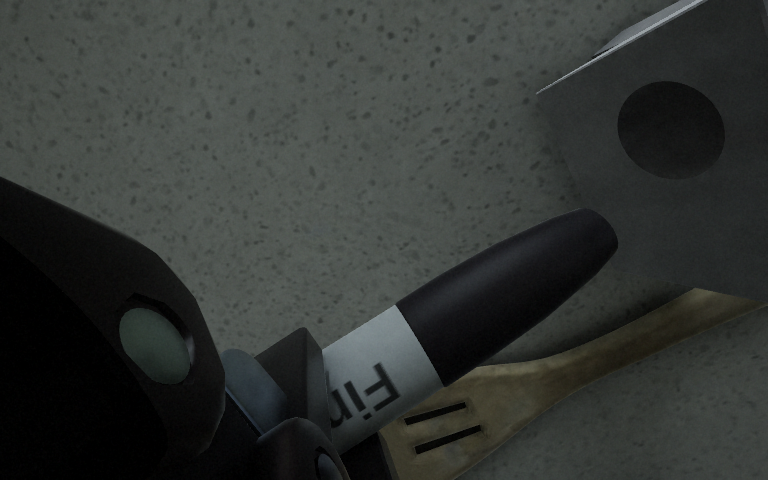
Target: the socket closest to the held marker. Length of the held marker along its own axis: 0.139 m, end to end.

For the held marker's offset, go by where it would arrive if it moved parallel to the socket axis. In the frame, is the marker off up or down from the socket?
down
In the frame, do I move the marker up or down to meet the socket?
up
